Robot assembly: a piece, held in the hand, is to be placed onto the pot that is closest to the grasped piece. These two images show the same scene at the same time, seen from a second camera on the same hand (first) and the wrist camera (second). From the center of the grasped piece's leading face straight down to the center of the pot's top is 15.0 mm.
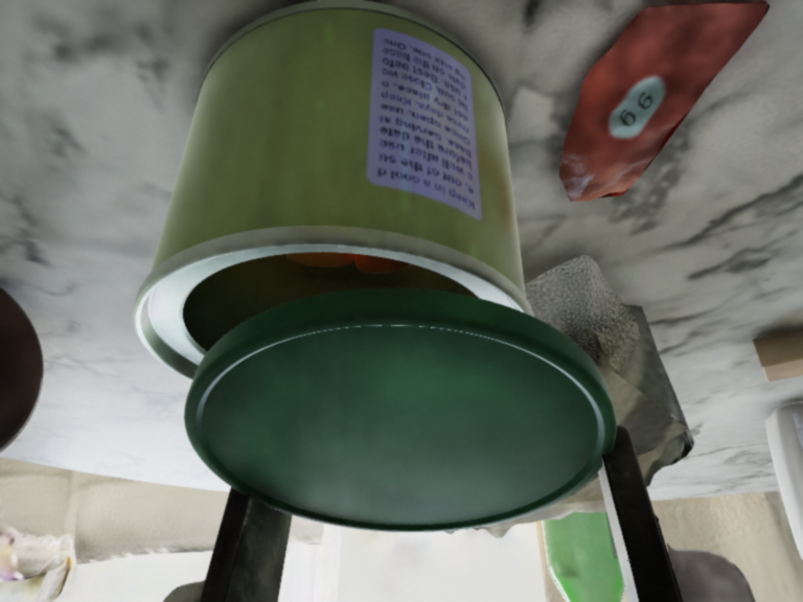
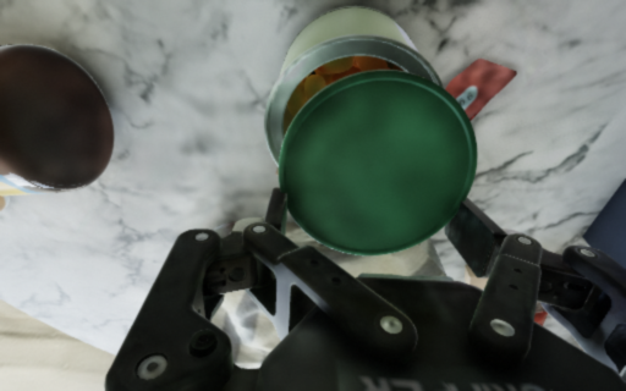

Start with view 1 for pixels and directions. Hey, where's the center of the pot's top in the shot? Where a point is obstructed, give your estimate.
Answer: [339, 353]

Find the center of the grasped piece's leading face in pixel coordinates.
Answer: [400, 428]

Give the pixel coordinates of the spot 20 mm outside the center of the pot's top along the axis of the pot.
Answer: [333, 442]

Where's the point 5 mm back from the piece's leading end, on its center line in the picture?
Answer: [399, 449]

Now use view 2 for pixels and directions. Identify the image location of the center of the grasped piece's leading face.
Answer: [374, 171]

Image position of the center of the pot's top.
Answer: [352, 133]

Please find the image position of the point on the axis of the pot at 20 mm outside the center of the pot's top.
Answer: [355, 156]

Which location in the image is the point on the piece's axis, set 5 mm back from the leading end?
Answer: [377, 175]

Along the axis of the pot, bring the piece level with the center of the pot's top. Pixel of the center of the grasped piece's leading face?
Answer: [371, 153]

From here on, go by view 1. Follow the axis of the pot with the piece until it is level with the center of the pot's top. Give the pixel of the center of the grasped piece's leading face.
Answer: [400, 365]

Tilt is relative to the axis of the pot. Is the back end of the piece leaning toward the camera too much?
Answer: Yes

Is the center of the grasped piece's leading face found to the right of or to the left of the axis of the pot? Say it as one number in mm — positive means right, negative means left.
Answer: +14.0

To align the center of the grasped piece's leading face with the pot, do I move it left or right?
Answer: left

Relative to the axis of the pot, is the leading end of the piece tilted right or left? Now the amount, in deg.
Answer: right, 2°

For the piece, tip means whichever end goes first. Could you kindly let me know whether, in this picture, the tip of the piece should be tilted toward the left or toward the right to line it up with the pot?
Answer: The tip should be tilted toward the left.

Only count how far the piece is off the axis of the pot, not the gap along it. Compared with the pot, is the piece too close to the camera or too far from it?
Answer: Too far

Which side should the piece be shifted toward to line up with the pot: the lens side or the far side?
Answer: the lens side
